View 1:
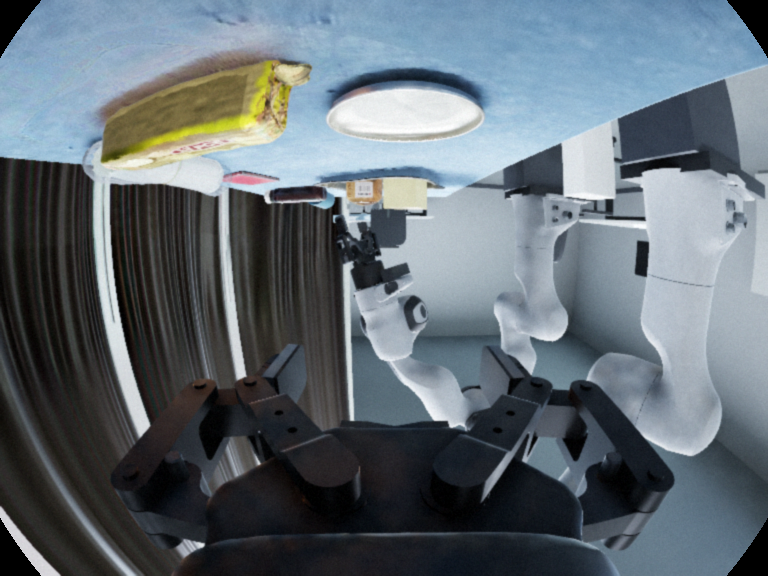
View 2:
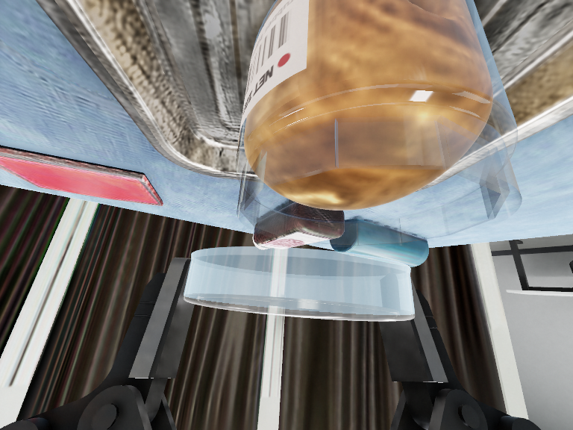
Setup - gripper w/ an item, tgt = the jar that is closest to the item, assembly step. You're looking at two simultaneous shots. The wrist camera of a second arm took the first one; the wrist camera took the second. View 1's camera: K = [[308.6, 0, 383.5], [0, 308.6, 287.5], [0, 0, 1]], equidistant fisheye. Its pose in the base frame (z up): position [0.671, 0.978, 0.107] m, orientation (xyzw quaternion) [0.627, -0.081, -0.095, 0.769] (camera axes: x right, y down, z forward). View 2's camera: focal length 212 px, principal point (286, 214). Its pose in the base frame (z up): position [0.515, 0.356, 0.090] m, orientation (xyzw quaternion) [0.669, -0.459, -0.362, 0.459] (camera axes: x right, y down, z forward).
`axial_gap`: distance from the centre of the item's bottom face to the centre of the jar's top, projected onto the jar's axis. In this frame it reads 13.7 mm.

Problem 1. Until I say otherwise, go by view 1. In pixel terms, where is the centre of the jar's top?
(364, 209)

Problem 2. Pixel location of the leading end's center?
(351, 215)

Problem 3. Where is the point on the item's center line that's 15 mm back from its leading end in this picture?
(351, 221)

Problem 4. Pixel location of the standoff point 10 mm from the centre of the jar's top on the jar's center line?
(364, 213)

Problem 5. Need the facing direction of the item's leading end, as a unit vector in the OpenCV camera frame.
[-0.02, -0.98, -0.18]

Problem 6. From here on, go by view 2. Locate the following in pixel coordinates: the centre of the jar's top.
(352, 224)

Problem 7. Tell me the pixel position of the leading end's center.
(297, 267)

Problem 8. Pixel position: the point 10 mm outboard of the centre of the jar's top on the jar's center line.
(353, 253)

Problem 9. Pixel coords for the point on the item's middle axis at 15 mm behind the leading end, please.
(295, 305)

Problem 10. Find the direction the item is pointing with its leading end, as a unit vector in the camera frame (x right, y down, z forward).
[0.07, -0.94, 0.34]

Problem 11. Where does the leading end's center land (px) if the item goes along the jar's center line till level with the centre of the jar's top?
(298, 235)

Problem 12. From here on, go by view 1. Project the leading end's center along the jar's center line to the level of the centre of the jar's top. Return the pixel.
(351, 209)

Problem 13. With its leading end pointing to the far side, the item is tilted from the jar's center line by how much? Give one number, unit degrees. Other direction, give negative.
1

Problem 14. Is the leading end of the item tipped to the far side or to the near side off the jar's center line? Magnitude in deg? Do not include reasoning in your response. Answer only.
Far side, 1°

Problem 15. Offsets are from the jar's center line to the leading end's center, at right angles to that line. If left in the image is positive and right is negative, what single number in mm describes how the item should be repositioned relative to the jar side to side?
-27.8 mm

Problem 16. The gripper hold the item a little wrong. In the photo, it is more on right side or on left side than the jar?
Left side

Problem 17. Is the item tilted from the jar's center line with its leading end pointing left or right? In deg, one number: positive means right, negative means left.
-1
